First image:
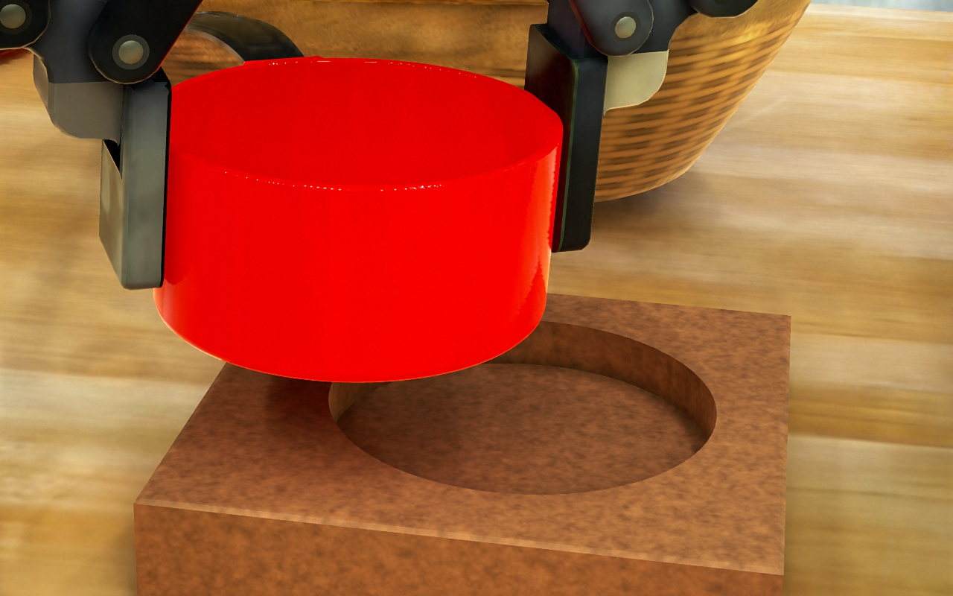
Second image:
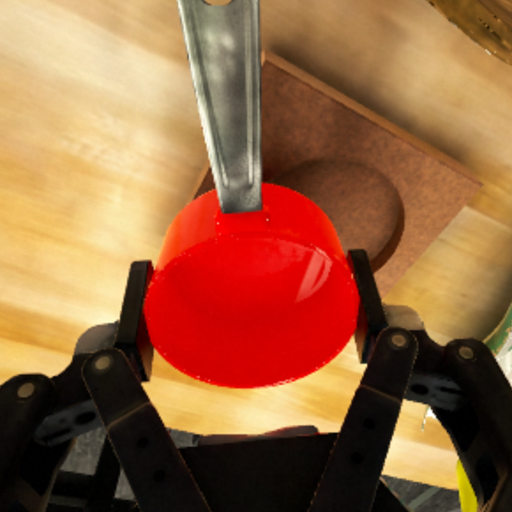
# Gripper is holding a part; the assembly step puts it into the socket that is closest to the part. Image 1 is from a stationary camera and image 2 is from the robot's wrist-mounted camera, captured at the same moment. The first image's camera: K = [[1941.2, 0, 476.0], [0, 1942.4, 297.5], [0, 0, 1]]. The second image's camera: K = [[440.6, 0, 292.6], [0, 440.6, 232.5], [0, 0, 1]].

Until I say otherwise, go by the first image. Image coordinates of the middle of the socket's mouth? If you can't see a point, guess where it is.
(522, 399)
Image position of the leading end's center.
(350, 301)
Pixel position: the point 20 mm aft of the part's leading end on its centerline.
(353, 198)
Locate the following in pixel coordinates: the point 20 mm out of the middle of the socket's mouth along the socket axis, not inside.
(527, 302)
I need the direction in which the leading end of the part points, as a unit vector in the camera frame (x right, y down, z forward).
[-0.05, 0.92, 0.39]
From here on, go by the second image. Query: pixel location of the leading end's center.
(252, 258)
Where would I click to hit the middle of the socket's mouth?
(325, 231)
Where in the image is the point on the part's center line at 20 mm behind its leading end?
(253, 291)
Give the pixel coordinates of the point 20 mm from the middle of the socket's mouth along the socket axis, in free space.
(332, 257)
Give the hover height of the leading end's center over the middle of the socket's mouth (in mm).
22.7
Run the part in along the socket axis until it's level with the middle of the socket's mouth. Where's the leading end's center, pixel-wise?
(252, 227)
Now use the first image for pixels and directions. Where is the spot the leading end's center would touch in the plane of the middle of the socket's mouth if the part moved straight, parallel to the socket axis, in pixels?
(350, 413)
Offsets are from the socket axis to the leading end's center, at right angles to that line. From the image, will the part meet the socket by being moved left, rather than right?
No
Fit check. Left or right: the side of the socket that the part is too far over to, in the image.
Left
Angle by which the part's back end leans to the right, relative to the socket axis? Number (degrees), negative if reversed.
1
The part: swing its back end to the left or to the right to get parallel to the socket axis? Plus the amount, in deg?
1° left
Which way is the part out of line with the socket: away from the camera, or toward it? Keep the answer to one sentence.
It is out of line toward the camera.
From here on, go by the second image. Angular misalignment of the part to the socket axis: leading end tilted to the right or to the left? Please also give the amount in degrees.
1° left
